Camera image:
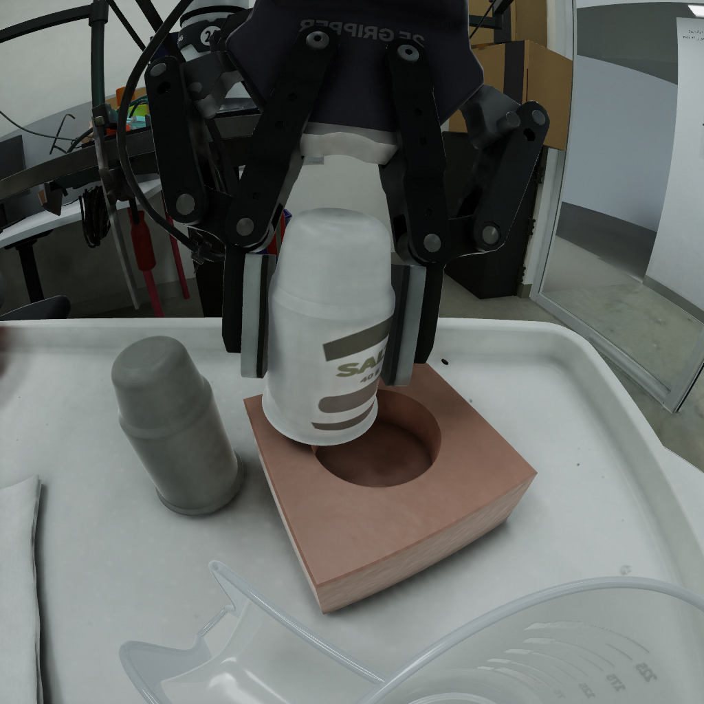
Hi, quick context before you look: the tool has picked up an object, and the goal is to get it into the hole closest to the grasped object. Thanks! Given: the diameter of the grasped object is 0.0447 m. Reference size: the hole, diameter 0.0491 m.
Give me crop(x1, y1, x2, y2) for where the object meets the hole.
crop(20, 120, 450, 550)
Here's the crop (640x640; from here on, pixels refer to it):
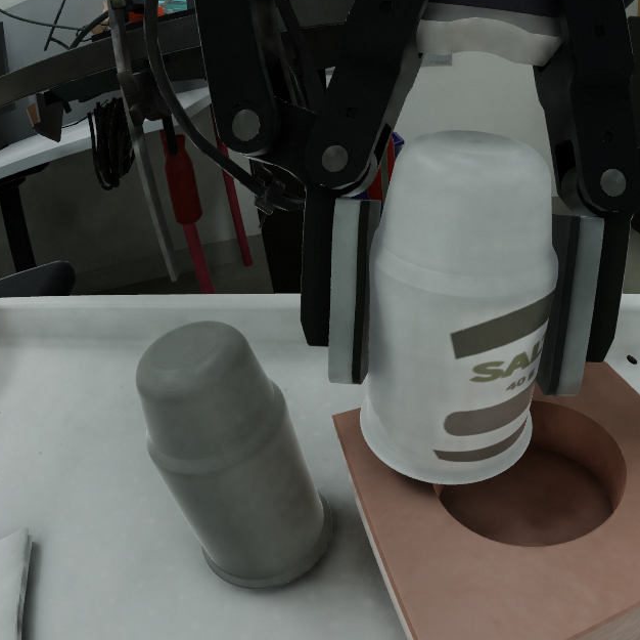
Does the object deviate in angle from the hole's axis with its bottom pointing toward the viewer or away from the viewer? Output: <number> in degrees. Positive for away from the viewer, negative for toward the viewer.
1
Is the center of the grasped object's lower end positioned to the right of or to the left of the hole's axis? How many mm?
Left, 21.3 mm
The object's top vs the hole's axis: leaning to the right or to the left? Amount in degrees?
Right, 7 degrees
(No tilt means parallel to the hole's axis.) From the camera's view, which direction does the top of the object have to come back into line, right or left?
Left
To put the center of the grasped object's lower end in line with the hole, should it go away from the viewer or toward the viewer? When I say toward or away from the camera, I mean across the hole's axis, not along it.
Toward
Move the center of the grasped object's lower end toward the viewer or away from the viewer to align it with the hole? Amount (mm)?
Toward, 11.5 mm
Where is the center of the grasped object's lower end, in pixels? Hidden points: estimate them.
(446, 421)
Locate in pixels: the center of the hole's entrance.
(529, 464)
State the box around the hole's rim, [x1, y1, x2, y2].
[431, 400, 626, 546]
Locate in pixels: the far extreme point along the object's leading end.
(450, 369)
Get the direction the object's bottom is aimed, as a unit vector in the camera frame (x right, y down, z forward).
[-0.13, 0.80, 0.58]
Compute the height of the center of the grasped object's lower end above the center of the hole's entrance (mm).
3.8 mm
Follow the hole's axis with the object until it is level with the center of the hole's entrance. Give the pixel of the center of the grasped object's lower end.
(446, 432)
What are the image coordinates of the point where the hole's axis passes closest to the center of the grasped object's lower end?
(530, 454)
